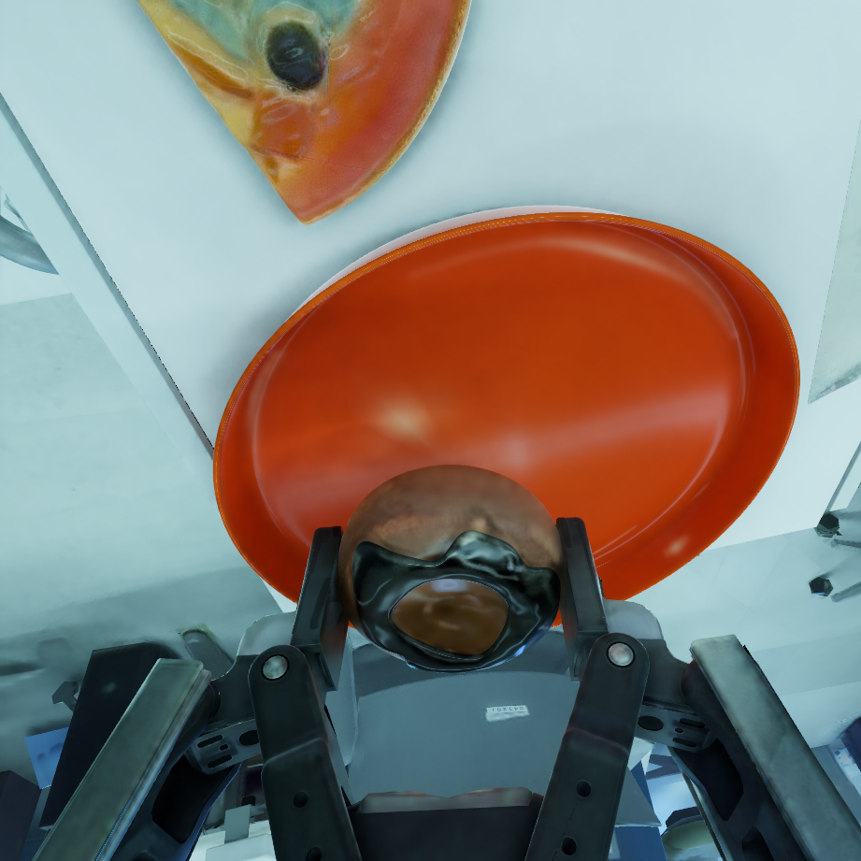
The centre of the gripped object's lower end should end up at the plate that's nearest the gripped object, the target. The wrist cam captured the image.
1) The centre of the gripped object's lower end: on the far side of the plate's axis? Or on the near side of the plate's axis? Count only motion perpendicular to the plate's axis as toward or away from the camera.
near side
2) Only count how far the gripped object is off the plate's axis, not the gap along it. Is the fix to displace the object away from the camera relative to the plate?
Yes
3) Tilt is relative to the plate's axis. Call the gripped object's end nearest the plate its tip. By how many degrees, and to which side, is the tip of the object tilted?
6.8° to the right
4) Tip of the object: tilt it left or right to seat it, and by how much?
Left by 6.8°
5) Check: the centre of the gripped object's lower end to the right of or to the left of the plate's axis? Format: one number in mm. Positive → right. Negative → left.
-23.1
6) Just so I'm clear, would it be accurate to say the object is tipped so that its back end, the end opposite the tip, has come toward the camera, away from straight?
Yes
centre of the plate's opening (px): x=518, y=495
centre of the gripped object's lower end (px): x=452, y=544
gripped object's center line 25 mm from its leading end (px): x=451, y=613
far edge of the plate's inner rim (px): x=542, y=628
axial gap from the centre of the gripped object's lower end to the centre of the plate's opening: 22.7 mm
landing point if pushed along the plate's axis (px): x=441, y=486
